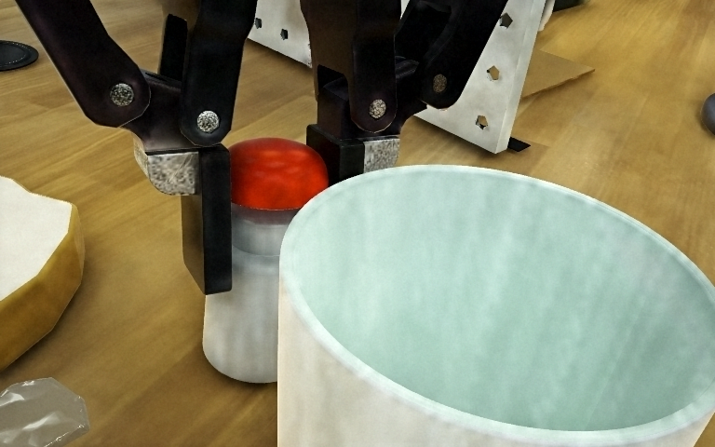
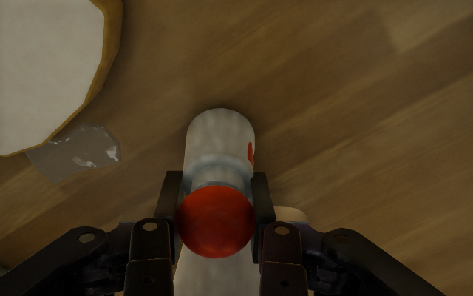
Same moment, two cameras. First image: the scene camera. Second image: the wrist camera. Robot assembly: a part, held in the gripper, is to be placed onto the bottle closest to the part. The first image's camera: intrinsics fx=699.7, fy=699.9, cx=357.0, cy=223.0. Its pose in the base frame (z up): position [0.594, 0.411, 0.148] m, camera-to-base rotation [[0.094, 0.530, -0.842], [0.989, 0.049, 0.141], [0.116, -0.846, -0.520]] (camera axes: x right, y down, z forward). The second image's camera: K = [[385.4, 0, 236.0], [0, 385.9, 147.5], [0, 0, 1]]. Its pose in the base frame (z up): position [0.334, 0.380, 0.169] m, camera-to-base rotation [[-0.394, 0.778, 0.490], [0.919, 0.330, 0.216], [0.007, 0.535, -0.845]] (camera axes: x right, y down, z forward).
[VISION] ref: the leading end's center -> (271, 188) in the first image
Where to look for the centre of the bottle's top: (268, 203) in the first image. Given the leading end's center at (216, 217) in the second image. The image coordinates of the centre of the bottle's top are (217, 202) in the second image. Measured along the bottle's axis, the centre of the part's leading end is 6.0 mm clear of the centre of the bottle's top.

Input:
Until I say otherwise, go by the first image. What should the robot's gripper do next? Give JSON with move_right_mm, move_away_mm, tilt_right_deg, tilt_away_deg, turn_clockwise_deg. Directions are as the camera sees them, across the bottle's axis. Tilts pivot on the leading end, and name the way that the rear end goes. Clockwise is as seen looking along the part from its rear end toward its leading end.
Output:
{"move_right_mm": -0.6, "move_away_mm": 2.3, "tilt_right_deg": 1, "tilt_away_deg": -8, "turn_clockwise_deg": 0}
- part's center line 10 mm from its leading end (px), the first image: (272, 152)
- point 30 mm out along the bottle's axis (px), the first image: (274, 99)
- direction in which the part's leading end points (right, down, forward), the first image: [-0.08, 0.91, 0.41]
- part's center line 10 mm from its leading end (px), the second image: (215, 233)
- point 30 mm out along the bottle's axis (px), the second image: (214, 261)
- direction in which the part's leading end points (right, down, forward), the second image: [-0.04, -0.42, 0.91]
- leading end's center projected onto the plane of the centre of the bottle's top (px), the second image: (216, 207)
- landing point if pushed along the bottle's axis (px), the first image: (270, 207)
